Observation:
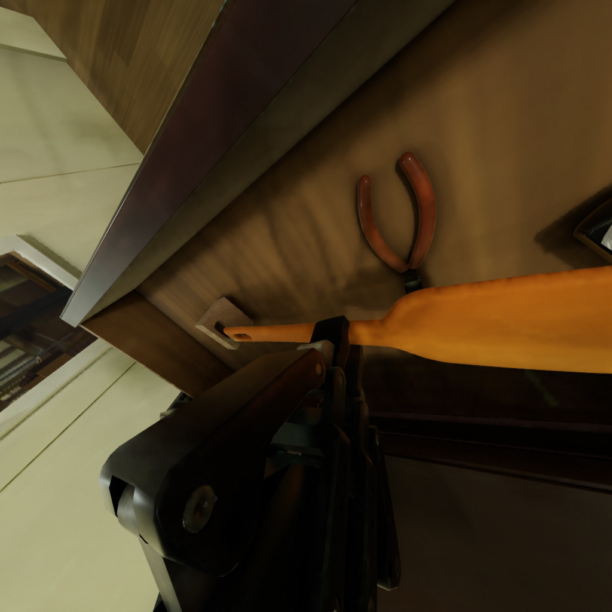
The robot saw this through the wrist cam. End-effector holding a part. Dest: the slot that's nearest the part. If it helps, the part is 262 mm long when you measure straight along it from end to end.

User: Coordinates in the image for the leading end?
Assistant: (230, 334)
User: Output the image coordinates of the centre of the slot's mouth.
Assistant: (224, 329)
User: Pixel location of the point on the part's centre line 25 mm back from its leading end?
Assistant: (242, 334)
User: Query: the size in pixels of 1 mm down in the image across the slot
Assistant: 0.8
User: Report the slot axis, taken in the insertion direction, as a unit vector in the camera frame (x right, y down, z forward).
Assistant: [-0.72, 0.11, 0.68]
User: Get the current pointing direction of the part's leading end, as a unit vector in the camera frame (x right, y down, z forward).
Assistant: [-0.77, 0.09, 0.64]
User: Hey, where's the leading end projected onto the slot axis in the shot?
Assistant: (234, 329)
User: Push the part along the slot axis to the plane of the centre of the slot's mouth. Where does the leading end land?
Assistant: (220, 334)
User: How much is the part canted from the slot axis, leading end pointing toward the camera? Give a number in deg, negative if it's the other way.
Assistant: 4
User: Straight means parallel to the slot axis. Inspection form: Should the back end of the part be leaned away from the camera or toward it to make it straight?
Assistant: The back end should be leaned 4° toward the camera.
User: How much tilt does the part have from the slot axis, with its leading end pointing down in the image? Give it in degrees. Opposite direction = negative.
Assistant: -1
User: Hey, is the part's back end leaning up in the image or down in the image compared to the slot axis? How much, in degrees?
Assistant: 1° down
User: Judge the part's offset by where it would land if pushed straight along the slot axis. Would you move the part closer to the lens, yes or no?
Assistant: No
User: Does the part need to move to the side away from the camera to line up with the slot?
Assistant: Yes
